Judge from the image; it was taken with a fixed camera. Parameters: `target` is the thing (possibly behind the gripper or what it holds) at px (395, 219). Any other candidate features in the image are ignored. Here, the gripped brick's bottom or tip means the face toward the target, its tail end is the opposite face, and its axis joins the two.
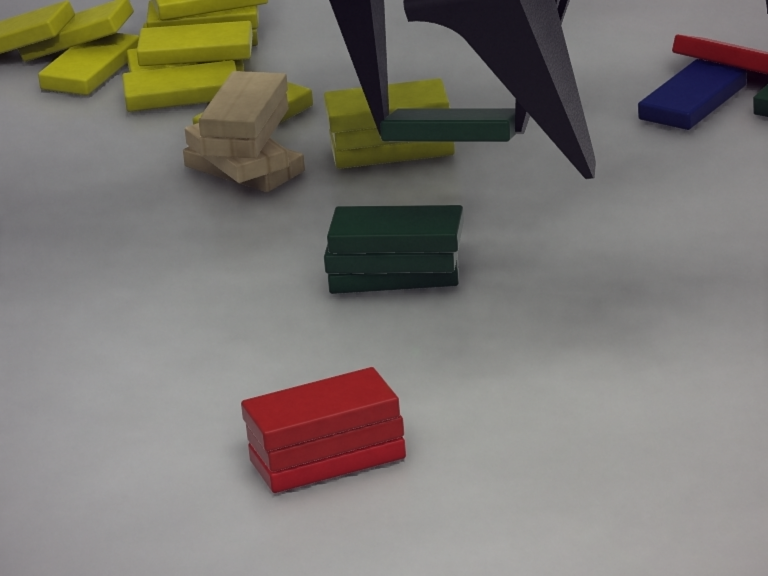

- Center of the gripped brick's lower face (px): (452, 135)
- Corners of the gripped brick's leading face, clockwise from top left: (380, 142), (397, 128), (523, 129), (509, 142)
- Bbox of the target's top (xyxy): [325, 203, 463, 235]
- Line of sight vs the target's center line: 63°
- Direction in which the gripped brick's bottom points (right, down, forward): [0.05, 0.97, 0.24]
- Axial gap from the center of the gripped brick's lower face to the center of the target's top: 26.3 mm
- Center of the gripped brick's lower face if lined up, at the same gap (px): (389, 146)
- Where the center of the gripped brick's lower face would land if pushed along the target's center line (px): (457, 208)
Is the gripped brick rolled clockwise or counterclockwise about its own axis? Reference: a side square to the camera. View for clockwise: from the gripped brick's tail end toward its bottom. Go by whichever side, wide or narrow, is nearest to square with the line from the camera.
Clockwise
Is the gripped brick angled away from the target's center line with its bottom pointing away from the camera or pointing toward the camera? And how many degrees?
14° toward
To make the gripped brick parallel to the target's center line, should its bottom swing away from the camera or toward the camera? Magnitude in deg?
14° away
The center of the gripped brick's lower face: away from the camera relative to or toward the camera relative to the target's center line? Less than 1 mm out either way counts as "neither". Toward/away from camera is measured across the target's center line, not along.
Away
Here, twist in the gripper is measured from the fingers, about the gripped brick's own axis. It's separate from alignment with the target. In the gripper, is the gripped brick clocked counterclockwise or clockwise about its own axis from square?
Clockwise
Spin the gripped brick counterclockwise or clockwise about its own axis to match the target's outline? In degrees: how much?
7° counterclockwise
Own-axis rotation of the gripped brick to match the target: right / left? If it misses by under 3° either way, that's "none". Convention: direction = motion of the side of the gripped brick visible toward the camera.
Right
